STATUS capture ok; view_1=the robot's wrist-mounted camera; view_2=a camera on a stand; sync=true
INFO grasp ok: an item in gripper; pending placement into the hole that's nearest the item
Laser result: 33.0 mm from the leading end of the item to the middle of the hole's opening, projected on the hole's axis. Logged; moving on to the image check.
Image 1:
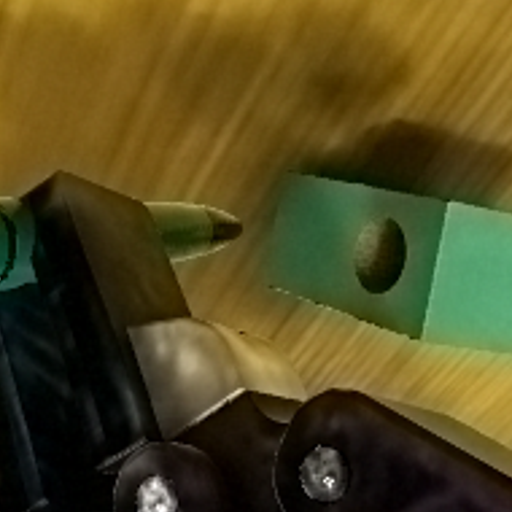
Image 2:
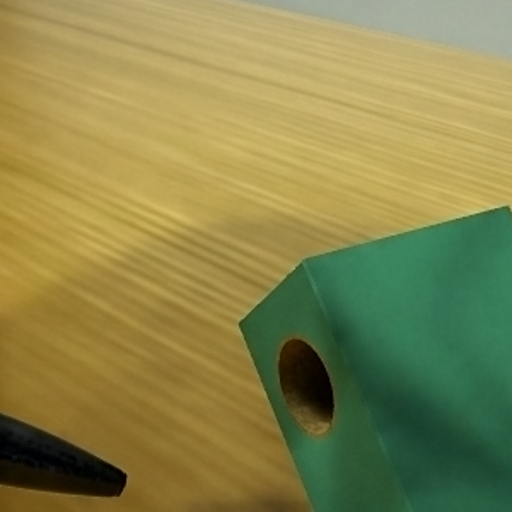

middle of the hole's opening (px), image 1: (379,255)
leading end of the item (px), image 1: (235,227)
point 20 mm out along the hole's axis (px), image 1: (302,241)
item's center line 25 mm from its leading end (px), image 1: (182,231)
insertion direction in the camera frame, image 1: [0.85, 0.20, 0.49]
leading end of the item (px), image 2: (124,486)
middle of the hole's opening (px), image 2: (305,386)
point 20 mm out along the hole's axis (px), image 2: (195,425)
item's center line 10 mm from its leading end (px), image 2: (56,466)
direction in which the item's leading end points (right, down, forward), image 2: [0.82, 0.40, 0.40]
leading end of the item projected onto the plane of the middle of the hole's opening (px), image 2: (316,413)
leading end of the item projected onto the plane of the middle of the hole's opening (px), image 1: (364,251)

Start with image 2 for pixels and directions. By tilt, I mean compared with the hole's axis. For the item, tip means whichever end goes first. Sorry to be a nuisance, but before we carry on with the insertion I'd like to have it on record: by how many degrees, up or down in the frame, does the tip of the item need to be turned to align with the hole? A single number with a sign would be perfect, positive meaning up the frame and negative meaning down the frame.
+36°

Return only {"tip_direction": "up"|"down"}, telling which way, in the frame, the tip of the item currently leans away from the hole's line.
{"tip_direction": "down"}

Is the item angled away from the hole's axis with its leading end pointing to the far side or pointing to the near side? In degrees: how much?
2° to the near side

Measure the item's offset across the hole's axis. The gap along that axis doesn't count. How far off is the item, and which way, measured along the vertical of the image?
5 mm toward the bottom
